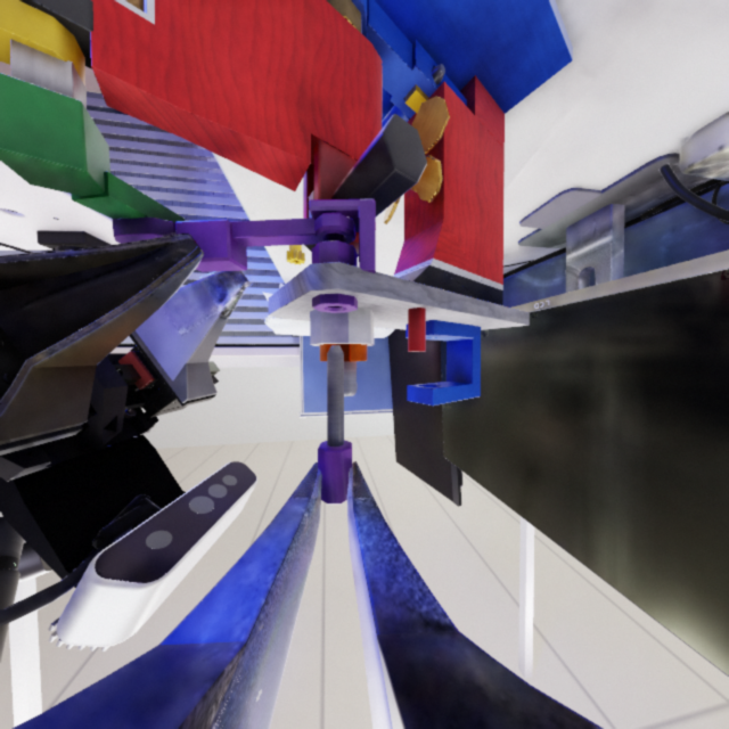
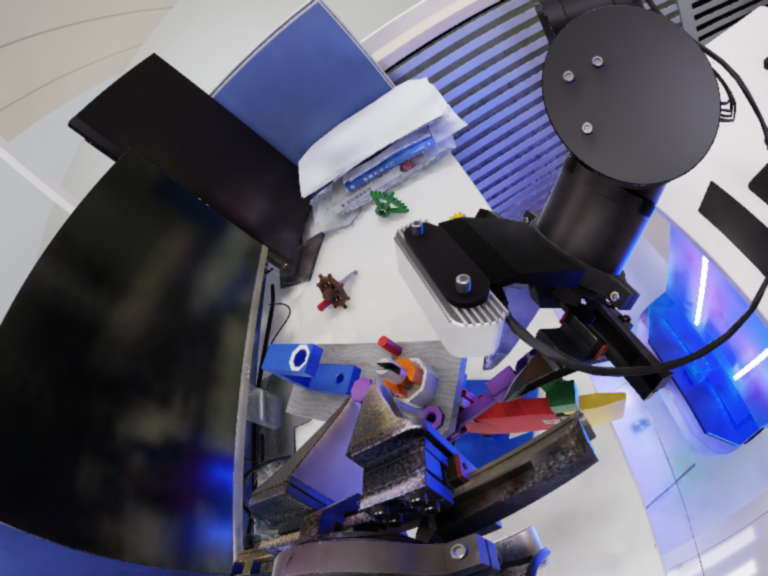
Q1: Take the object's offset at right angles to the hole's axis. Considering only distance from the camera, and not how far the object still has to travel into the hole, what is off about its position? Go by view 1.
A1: It is too close to the camera

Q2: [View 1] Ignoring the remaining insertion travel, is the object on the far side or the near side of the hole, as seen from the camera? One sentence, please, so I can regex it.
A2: It is on the near side.

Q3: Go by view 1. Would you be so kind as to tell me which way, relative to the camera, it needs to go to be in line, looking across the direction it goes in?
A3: Away from the camera
